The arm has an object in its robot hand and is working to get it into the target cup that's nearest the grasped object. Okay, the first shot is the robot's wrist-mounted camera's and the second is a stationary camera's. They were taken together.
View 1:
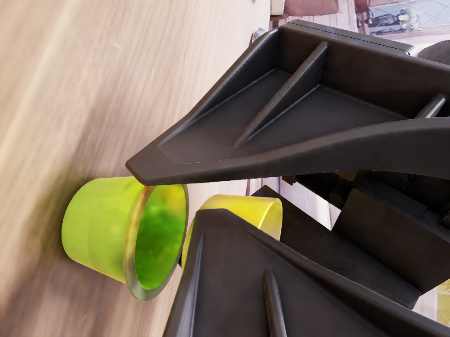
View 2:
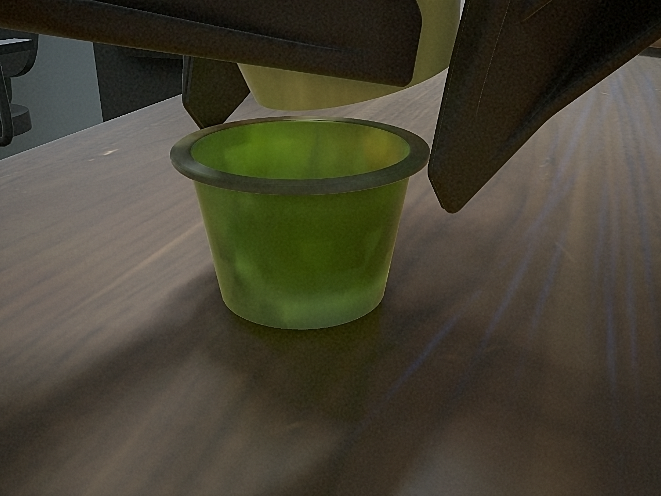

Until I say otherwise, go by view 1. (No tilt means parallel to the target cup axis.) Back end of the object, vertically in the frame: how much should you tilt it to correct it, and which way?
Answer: 8.7°, up

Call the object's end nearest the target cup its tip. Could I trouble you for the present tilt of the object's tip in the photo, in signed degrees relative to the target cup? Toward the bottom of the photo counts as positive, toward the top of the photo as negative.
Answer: -8.7°

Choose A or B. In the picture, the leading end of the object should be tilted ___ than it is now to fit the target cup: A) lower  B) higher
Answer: A

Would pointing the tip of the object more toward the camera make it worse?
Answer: No

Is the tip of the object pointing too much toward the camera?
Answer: No

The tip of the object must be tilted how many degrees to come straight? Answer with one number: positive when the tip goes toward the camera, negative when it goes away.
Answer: +10.8°

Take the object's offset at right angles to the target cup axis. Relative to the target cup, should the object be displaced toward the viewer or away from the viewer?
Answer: Toward the viewer

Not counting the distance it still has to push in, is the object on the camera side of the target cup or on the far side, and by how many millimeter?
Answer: On the far side, 12 mm.

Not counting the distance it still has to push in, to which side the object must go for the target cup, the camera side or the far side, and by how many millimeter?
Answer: To the camera side, 12 mm.
